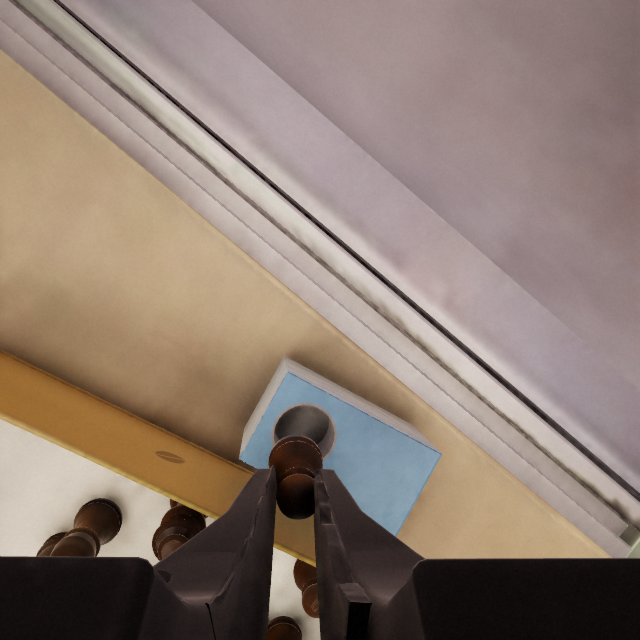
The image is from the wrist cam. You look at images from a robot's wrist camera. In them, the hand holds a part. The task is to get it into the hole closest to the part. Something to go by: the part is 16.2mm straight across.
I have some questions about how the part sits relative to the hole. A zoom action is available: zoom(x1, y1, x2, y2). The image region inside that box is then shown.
zoom(200, 380, 370, 550)
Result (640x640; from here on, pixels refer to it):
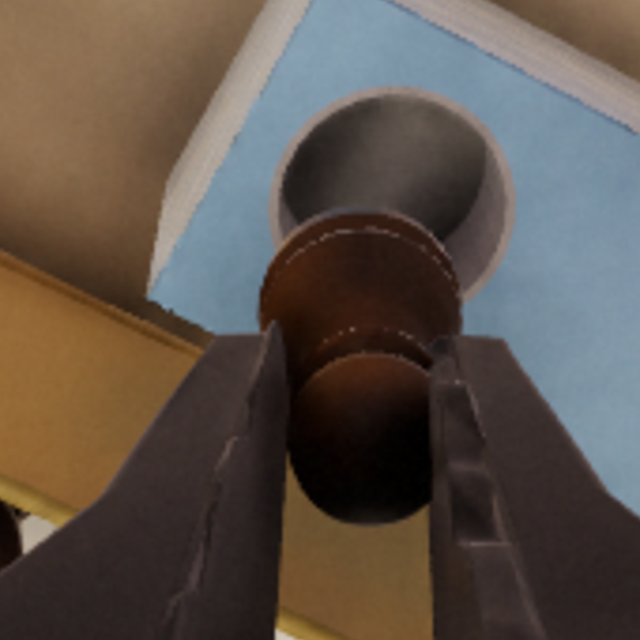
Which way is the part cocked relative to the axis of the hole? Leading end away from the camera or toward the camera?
toward
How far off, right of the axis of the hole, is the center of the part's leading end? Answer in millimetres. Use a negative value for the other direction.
-4.2
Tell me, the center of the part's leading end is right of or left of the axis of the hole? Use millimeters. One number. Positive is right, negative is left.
-4.2
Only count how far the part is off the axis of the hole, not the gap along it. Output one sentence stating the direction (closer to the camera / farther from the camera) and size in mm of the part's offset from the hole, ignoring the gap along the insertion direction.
The part is 1.1 mm farther from the camera.
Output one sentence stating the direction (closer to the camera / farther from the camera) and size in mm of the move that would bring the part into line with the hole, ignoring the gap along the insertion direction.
Move it 1.1 mm closer to the camera.
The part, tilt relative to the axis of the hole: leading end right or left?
right
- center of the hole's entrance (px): (392, 208)
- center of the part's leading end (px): (358, 291)
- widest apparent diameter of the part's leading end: 195 px
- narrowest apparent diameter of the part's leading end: 180 px
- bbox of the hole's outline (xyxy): [278, 95, 505, 319]
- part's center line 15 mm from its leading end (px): (366, 379)
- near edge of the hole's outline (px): (372, 96)
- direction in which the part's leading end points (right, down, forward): [-0.08, -0.18, 0.98]
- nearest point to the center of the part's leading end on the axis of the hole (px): (406, 267)
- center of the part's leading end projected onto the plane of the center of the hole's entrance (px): (349, 229)
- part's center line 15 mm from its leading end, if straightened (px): (368, 356)
